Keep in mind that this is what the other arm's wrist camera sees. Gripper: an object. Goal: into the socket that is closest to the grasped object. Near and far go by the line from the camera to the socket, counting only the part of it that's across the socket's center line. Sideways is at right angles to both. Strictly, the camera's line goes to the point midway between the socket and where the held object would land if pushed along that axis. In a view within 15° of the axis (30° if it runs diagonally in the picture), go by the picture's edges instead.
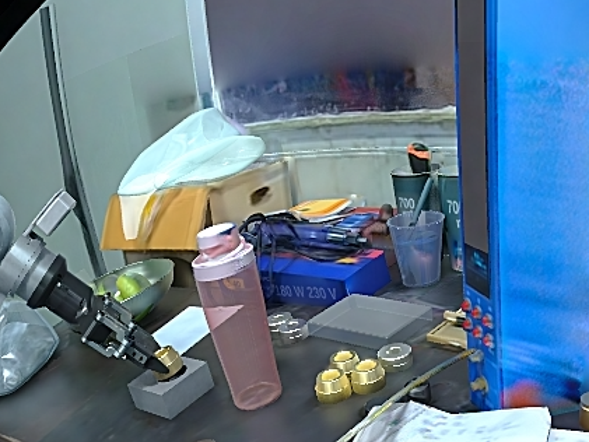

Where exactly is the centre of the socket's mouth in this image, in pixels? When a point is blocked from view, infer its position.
(172, 373)
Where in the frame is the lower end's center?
(170, 370)
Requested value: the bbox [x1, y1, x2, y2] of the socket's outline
[157, 364, 187, 382]
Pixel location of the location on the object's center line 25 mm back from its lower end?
(161, 354)
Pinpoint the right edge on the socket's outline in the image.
(186, 366)
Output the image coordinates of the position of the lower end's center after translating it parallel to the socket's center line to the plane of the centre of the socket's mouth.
(171, 374)
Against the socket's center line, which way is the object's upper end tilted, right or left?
left
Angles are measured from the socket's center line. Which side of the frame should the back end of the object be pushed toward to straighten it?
Right
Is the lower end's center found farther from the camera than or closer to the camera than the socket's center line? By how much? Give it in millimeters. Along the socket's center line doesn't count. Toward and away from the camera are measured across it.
Hard to tell from this view: probably between 6.0 mm closer and 12.0 mm farther. A closer look or another angle would help.
